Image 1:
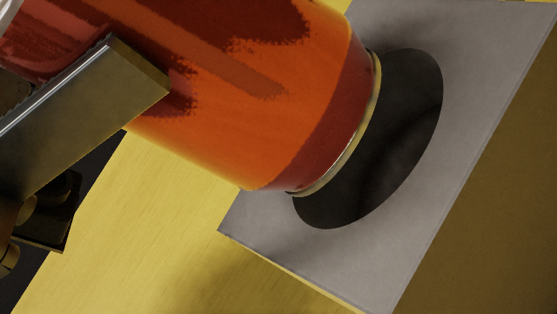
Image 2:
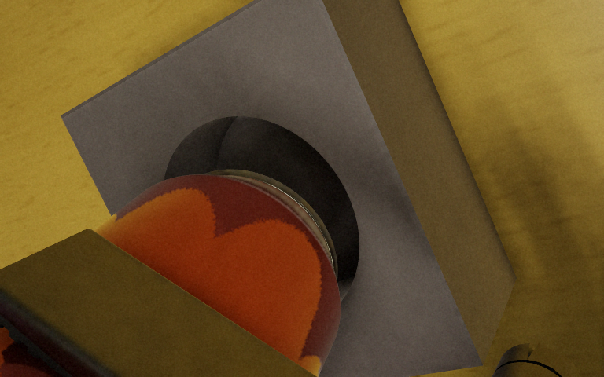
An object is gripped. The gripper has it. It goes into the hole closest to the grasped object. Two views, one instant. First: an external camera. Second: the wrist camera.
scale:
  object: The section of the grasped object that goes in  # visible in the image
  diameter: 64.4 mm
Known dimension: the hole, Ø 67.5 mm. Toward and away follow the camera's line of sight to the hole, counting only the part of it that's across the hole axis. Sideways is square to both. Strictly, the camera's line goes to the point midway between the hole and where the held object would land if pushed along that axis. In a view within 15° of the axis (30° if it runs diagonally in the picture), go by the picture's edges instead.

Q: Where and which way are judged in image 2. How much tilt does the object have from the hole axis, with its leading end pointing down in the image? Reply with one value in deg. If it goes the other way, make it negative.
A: -8
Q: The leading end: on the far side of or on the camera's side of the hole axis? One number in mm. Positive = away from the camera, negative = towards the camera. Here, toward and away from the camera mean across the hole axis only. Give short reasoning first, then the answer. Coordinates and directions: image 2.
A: Image 2: leading end at [248, 254], hole at [253, 227]
Image 1: leading end at [330, 123], hole at [363, 136]
Let g be the gap along the axis, d the offset away from image 2's camera, and s the offset downward in image 2
s ≈ 5.4 mm
In image 2 it looks 5.9 mm out along the axis: 0.63 g + 0.78 d - 0.02 s = 5.9
In image 1 it looks 2.7 mm across the axis (down is positive): -0.9 d + 0.44 s = 2.7
Solving: g = 10.0 mm, d = -0.4 mm
Answer: -0.4
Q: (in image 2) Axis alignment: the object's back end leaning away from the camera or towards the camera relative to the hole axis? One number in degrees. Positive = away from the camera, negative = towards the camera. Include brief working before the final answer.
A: Leading end at [248, 254]
20 mm back along its center line: [217, 293]
If it were straight, that would be at [208, 286]
The difference has a component of 2.5 px towards the camera
At about 2.79 px/mm, that's 2.5 / 2.79 = 0.9 mm
Its back end leans asin(0.9 / 20) = 3° that way, so its leading end points away from the camera
Answer: -3
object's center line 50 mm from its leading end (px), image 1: [199, 49]
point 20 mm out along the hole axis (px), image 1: [319, 104]
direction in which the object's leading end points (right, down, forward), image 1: [0.82, 0.44, 0.37]
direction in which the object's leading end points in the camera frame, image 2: [0.32, -0.41, 0.85]
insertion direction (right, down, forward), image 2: [0.45, -0.32, 0.83]
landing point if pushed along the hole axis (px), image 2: [265, 241]
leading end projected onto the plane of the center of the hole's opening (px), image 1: [352, 138]
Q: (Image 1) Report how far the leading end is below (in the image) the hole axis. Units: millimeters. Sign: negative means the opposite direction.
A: 2.7
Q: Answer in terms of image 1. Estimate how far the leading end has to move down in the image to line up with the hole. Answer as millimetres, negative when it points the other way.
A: -2.7
